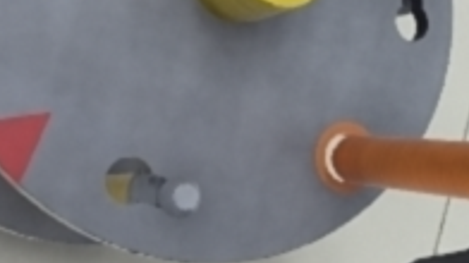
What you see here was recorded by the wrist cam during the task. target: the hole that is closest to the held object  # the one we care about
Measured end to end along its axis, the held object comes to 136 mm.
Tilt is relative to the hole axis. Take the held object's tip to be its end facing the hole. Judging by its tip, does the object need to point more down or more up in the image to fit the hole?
down

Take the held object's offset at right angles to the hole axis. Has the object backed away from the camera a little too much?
No

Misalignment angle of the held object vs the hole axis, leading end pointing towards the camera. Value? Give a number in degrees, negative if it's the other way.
-1

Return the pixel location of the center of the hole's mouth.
(347, 157)

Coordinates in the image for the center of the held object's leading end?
(345, 158)

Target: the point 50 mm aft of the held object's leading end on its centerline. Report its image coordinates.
(463, 169)

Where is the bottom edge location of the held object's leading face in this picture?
(346, 177)

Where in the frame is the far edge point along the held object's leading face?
(362, 157)

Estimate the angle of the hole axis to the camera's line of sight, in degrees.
30 deg

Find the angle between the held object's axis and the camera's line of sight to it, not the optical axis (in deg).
29 deg

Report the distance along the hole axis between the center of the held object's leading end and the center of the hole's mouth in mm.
2 mm

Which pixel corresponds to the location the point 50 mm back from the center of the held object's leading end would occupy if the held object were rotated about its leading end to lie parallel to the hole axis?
(466, 150)

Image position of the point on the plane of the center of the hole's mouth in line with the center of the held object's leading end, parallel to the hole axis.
(341, 158)

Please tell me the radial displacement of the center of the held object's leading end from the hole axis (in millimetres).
2 mm
